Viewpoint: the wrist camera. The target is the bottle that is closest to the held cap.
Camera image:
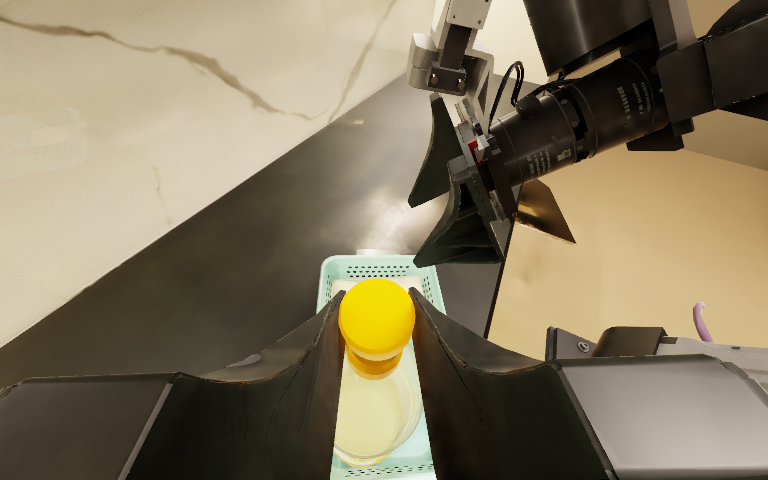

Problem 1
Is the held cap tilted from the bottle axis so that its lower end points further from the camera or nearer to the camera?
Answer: Further
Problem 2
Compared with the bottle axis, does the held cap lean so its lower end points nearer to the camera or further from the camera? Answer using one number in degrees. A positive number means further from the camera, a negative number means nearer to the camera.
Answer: 9
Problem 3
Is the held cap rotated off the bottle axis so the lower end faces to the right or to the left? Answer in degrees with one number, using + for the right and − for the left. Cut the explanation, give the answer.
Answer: 4
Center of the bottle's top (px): (375, 338)
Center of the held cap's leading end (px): (377, 323)
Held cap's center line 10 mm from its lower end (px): (376, 316)
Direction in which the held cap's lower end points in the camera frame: [0.01, 0.55, 0.84]
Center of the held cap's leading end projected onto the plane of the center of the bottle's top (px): (375, 339)
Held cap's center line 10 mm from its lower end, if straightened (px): (379, 313)
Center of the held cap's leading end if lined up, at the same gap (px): (377, 322)
